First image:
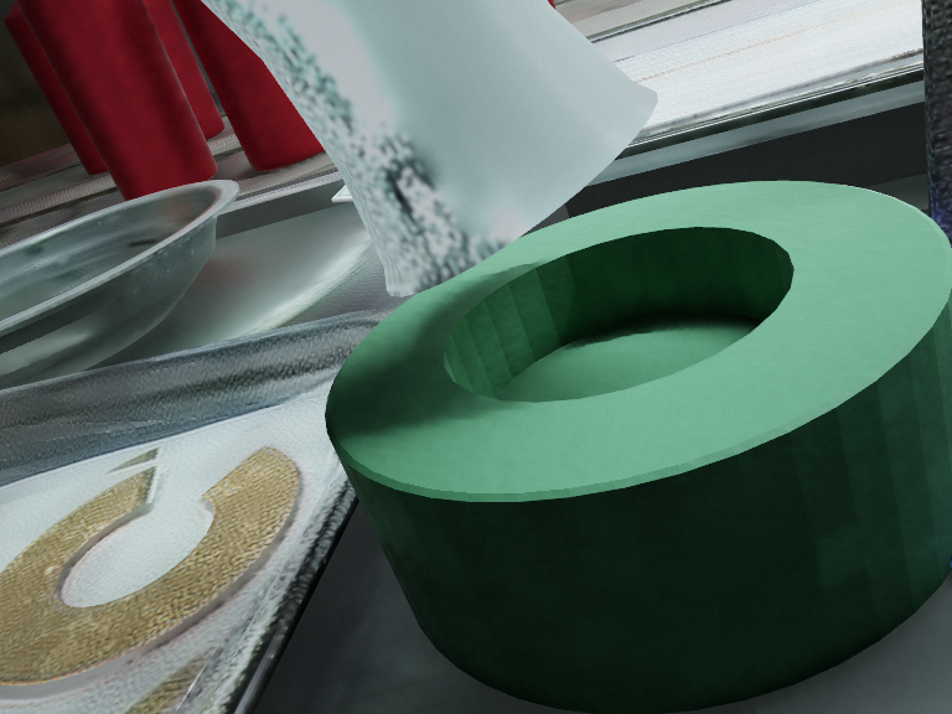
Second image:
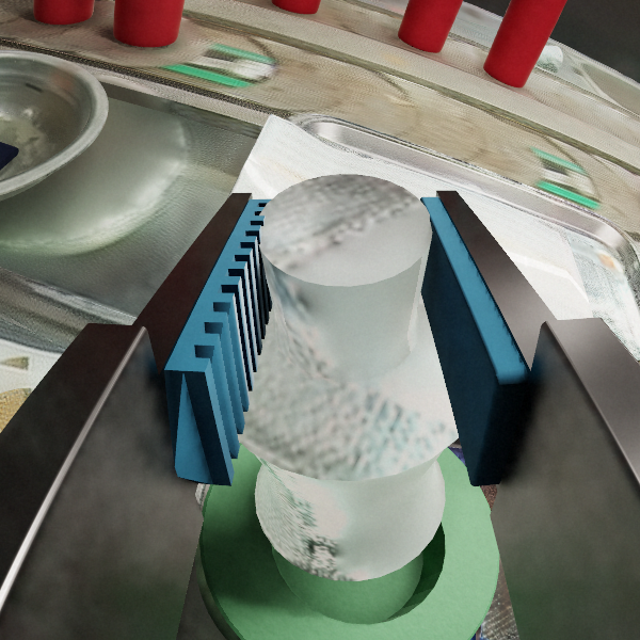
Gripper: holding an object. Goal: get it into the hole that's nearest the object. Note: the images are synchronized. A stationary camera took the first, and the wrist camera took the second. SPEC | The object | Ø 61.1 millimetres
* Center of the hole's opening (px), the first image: (609, 303)
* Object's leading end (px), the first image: (515, 190)
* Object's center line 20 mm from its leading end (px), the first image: (451, 102)
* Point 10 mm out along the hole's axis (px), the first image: (594, 255)
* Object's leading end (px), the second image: (350, 490)
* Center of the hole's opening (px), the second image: (362, 537)
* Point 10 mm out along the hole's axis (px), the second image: (371, 530)
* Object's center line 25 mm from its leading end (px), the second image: (349, 460)
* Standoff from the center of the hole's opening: 23.1 mm
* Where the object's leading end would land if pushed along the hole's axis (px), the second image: (330, 511)
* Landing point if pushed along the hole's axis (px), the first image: (551, 298)

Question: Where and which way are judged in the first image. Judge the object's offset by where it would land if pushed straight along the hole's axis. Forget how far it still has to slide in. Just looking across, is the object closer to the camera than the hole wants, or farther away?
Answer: farther away

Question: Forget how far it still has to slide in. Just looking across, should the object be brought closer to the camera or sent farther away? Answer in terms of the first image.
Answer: closer

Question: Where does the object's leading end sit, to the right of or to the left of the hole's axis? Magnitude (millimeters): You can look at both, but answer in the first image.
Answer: 10.3 mm left

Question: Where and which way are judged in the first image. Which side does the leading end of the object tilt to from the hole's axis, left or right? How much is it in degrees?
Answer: 17° right

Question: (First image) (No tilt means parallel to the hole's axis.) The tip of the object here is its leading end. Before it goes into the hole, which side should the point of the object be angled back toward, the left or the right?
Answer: It should be angled back toward the left.

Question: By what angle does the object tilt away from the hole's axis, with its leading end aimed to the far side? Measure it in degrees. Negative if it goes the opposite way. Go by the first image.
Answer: -3

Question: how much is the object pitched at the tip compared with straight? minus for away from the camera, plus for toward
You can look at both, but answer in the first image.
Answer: +3°

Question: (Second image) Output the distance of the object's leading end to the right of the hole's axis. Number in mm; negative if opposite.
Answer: -11.7

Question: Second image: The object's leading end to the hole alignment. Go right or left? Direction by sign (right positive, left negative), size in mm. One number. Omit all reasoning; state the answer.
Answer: 11.7
